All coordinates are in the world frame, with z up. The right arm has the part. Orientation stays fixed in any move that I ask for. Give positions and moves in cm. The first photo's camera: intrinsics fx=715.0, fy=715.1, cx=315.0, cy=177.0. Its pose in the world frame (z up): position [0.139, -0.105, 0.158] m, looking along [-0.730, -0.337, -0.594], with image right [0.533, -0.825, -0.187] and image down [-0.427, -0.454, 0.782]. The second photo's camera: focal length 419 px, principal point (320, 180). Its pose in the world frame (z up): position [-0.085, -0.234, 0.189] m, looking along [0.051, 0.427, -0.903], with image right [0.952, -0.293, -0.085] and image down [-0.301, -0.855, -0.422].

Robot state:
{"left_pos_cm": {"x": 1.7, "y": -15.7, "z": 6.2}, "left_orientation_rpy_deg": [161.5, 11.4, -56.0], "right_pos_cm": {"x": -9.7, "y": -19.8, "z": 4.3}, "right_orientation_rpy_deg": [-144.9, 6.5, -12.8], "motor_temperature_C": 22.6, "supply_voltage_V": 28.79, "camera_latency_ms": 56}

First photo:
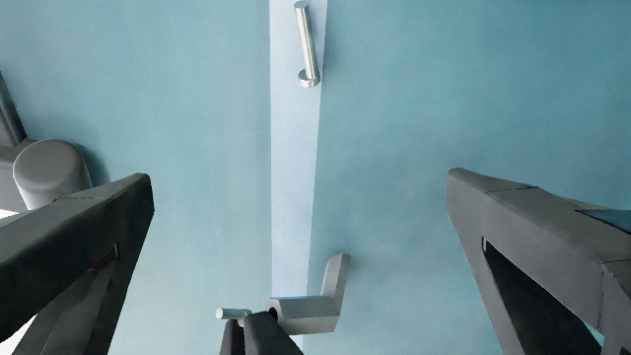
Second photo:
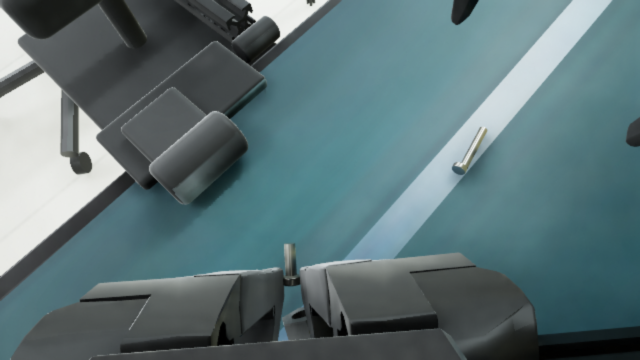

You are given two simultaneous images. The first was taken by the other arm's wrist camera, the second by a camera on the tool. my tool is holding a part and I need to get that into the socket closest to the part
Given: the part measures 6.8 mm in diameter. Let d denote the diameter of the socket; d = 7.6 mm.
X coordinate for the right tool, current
-9.7 cm
